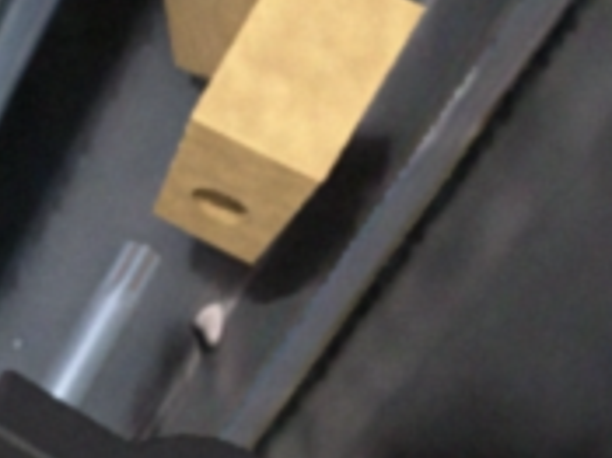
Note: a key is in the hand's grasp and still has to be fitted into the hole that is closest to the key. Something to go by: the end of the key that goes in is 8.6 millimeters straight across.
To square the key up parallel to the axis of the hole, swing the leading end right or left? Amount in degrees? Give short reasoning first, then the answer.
Leading end at (144, 251)
20 mm back along its center line: (88, 346)
If it were straight, that would be at (87, 348)
The difference has a component of 0.3 px right
At about 5.62 px/mm, that's 0.3 / 5.62 = 0.1 mm
Its tail end leans asin(0.1 / 20) = 0° that way
So: 0 deg
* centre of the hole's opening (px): (221, 207)
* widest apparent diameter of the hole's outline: 67 px
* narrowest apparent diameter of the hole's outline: 26 px
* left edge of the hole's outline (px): (191, 191)
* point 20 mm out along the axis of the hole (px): (164, 304)
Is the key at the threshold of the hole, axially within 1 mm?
no
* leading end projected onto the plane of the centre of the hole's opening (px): (183, 183)
